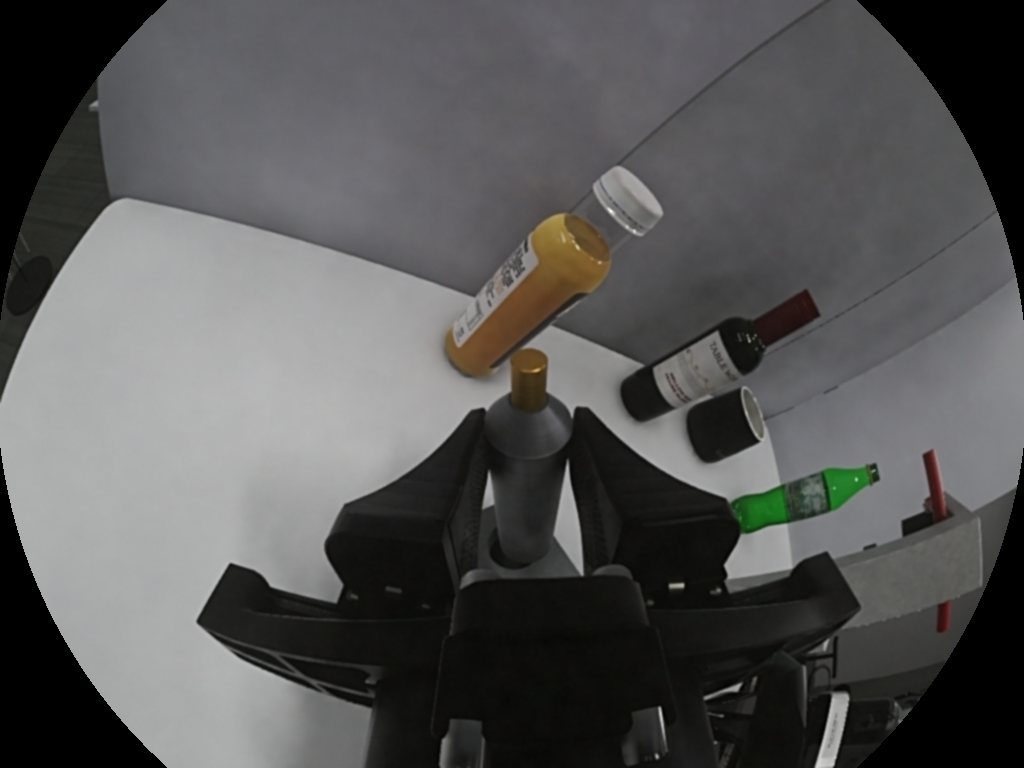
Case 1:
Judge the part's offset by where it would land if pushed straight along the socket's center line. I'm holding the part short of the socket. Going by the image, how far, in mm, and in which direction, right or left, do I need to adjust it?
6.4 mm, left
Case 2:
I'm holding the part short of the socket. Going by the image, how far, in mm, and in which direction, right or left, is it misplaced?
6.4 mm, right
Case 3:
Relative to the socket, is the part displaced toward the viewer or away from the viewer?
Away from the viewer
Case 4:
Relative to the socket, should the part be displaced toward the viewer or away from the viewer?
Toward the viewer
